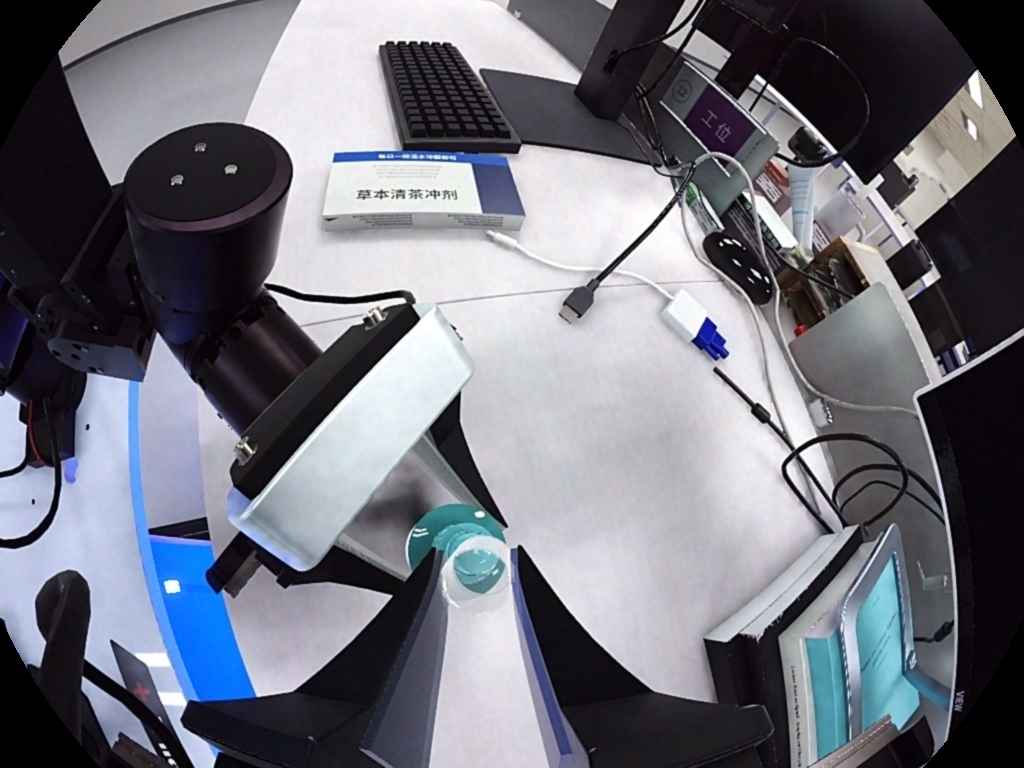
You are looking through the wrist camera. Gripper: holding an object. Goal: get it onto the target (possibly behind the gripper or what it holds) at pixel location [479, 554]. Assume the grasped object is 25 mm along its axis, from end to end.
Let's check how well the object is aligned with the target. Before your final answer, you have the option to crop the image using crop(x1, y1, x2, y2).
crop(430, 500, 560, 630)
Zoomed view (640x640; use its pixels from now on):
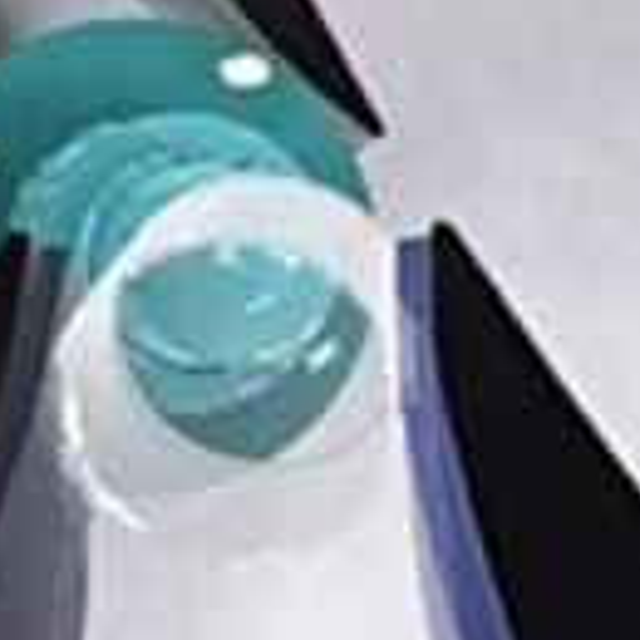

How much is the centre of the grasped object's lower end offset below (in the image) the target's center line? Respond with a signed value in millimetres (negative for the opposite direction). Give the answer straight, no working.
3.7

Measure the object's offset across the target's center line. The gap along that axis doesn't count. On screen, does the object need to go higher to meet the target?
Yes

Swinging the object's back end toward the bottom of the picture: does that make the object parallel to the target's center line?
no

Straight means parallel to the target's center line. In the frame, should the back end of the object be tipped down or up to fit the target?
up

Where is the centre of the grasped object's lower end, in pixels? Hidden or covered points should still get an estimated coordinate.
(263, 325)

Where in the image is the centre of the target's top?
(241, 268)

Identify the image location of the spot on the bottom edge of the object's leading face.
(264, 471)

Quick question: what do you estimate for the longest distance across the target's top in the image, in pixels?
207

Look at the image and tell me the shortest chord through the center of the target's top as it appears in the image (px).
201

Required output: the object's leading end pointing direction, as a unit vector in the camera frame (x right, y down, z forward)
[0.01, 0.28, 0.96]

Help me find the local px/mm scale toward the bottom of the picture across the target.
13.9

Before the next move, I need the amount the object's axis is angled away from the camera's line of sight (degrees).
12

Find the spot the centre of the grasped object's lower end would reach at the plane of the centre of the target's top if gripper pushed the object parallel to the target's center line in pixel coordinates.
(242, 319)
